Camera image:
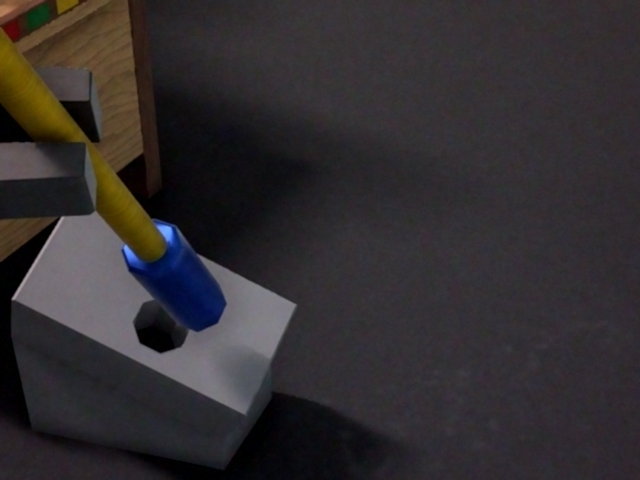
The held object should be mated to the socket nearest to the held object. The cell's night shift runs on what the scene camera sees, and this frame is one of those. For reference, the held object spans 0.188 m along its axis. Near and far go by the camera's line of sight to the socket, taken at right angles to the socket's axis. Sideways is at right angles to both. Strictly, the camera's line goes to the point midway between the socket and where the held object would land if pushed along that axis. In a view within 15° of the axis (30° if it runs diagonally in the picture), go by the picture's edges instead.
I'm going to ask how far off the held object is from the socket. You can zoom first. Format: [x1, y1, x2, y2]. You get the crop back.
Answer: [120, 170, 370, 420]
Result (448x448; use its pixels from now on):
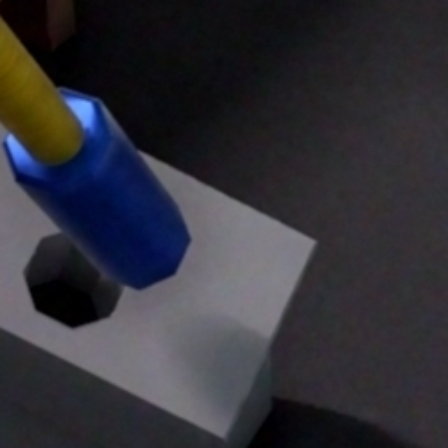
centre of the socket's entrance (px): (76, 277)
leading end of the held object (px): (144, 245)
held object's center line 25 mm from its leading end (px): (94, 184)
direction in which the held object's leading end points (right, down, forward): [0.18, 0.39, 0.90]
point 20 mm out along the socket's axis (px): (94, 238)
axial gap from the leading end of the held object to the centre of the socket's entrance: 15.8 mm
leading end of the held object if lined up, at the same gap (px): (90, 247)
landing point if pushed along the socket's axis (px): (128, 275)
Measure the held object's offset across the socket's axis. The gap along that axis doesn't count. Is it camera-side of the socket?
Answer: No.
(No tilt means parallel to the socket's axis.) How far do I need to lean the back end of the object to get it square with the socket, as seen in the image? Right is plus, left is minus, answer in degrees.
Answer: 24°
